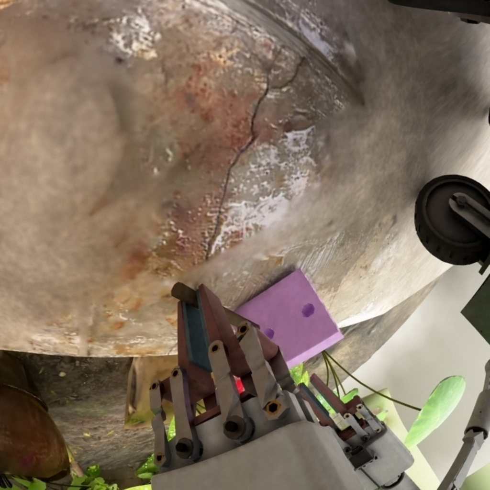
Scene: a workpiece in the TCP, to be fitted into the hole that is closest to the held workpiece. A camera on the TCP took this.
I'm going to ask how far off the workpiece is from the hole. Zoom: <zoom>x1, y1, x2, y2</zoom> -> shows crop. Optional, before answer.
<zoom>230, 280, 330, 380</zoom>
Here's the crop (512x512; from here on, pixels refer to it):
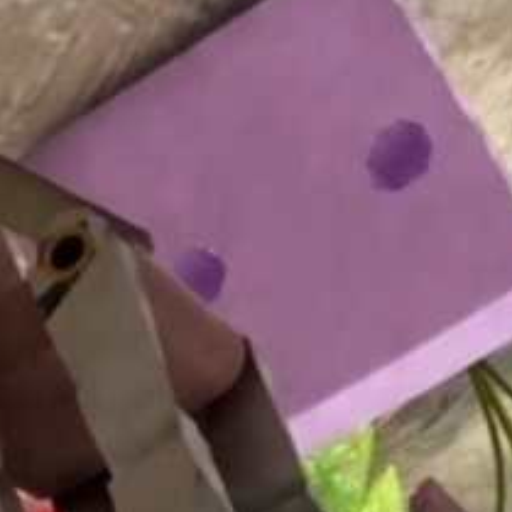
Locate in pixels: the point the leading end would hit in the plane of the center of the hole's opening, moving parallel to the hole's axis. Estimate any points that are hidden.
[192, 282]
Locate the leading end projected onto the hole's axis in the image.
[130, 251]
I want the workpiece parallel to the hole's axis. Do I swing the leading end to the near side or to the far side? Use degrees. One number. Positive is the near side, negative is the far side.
4.1
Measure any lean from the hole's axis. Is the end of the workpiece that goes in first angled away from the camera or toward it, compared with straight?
away
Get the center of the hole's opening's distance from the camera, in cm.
31.4 cm
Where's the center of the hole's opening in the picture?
[193, 280]
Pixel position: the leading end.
[129, 252]
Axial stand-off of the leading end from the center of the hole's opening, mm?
32.4 mm
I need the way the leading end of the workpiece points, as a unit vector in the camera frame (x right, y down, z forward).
[0.44, 0.47, 0.76]
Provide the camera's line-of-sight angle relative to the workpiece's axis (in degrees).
26.7 degrees
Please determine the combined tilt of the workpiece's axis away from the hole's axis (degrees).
4.1 degrees
